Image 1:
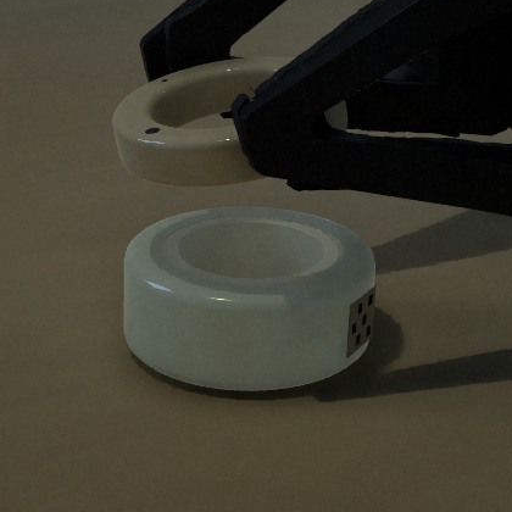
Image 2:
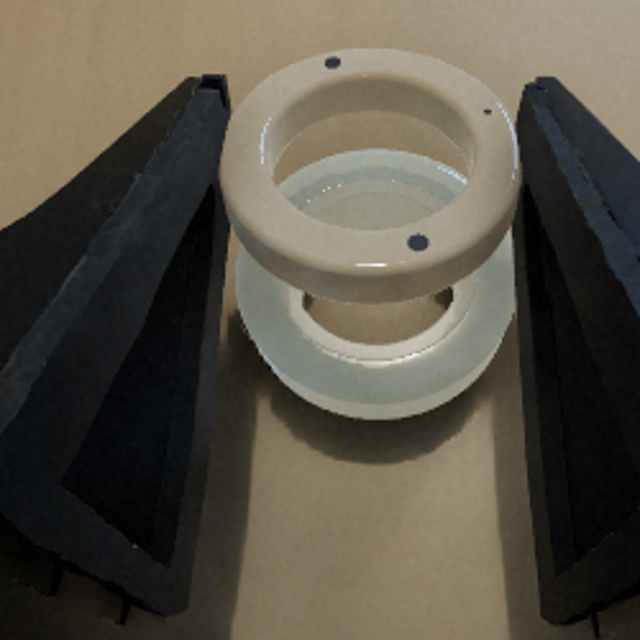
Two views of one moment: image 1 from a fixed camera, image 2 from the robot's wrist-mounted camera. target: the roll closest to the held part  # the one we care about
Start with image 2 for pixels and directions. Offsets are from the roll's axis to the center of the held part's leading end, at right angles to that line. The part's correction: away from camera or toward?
Toward the camera.

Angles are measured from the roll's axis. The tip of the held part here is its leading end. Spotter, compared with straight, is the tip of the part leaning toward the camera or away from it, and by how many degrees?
Toward the camera, 12°

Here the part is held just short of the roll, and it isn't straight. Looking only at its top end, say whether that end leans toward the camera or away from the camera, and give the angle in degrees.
Away from the camera, 12°
